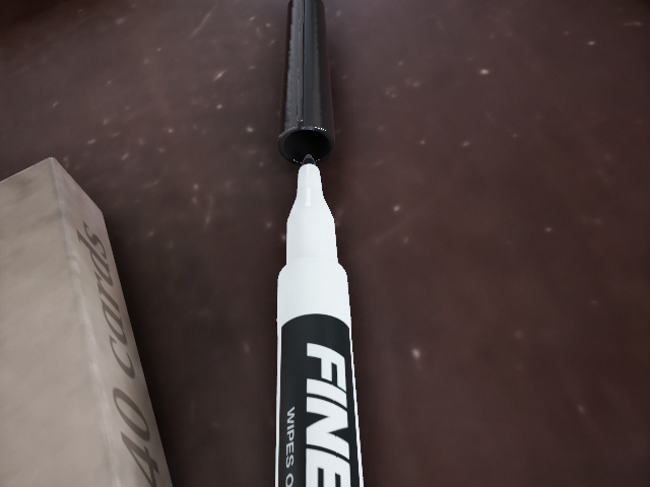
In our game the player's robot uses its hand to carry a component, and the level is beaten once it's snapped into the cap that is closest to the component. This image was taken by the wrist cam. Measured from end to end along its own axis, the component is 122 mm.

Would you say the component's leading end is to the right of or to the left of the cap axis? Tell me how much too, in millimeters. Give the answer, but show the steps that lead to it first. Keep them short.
Leading end at x=308, y=155, cap at x=306, y=147
Gap along the axis ≈ 0.1 mm
Pushed straight in, it lands at x=308, y=155
Its miss has a component of 1.8 px to the right
Scale that way ≈ 5.07 px/mm
Offset = 1.8 / 5.07 = 0.4 mm
Answer: Right, 0.4 mm
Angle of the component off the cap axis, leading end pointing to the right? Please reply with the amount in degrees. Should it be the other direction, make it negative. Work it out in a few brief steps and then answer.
Leading end at x=308, y=155
50 mm back along its center line: x=316, y=368
If it were straight, that would be at x=310, y=398
The difference has a component of 5.4 px to the right
At about 6.93 px/mm, that's 5.4 / 6.93 = 0.8 mm
Its tail end leans asin(0.8 / 50) = 1° that way, so its leading end points to the left
Answer: -1
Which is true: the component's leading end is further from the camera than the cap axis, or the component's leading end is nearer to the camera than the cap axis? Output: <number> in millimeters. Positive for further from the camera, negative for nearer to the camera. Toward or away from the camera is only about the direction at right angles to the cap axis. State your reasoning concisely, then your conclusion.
Leading end at x=308, y=155, cap at x=306, y=147
Gap along the axis ≈ 0.1 mm
Pushed straight in, it lands at x=308, y=155
Its miss has a component of 7.9 px further from the camera
Scale that way ≈ 3.56 px/mm
Offset = 7.9 / 3.56 = 2.2 mm
Answer: +2.2
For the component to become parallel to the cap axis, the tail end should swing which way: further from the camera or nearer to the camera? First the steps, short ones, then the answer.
If it were straight, the component would be seen about 46° from end-on
It's seen about 36° from end-on
Its tail end leans 46 - 36 = 10° nearer to the camera, so its leading end points further from the camera
Answer: Further
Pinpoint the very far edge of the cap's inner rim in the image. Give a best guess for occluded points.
x=306, y=163
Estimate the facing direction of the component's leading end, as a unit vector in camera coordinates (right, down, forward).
[-0.04, -0.70, 0.72]
